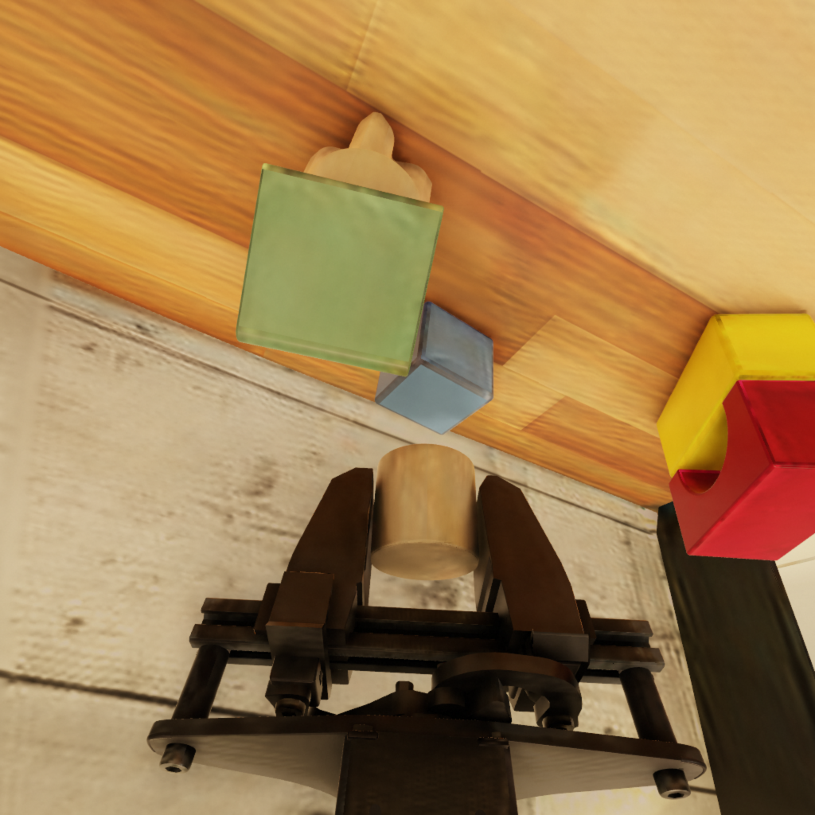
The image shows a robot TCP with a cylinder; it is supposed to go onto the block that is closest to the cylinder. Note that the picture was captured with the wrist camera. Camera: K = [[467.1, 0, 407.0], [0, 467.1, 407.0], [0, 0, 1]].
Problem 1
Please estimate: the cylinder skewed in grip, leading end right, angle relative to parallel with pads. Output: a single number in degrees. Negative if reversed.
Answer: 0
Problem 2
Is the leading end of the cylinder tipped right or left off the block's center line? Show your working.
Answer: Leading end at x=425, y=469
20 mm back along its center line: x=424, y=532
If it were straight, that would be at x=419, y=531
The difference has a component of 5.1 px right
At about 3.62 px/mm, that's 5.1 / 3.62 = 1.4 mm
Its back end leans asin(1.4 / 20) = 4° that way, so its leading end points left
Answer: left
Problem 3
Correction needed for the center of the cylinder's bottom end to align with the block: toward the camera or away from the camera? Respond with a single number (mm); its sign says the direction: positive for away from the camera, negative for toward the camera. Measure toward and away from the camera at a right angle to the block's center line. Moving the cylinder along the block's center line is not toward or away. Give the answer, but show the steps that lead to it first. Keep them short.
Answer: Leading end at x=425, y=469, block at x=432, y=402
Gap along the axis ≈ 25.8 mm
Pushed straight on, it lands at x=432, y=403
Its miss has a component of 1.1 px away from the camera
Scale that way ≈ 1.86 px/mm
Offset = 1.1 / 1.86 = 0.6 mm
Answer: -0.6
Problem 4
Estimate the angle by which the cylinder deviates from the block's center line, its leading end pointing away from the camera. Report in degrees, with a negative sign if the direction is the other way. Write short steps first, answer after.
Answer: Leading end at x=425, y=469
20 mm back along its center line: x=424, y=532
If it were straight, that would be at x=419, y=531
The difference has a component of 0.1 px away from the camera
At about 1.47 px/mm, that's 0.1 / 1.47 = 0.1 mm
Its back end leans asin(0.1 / 20) = 0° that way
Answer: 0
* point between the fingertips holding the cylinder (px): x=424, y=495
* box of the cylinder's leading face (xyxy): [377, 442, 474, 491]
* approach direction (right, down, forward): [0.11, -0.78, 0.61]
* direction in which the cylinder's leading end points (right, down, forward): [0.04, -0.79, 0.61]
